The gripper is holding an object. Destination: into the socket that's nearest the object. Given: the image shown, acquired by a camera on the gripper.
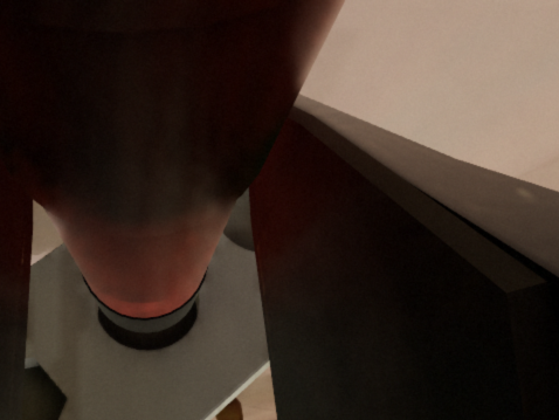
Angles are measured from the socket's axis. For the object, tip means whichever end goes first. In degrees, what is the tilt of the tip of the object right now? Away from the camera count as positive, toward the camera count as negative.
+10.6°
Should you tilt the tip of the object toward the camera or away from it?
toward
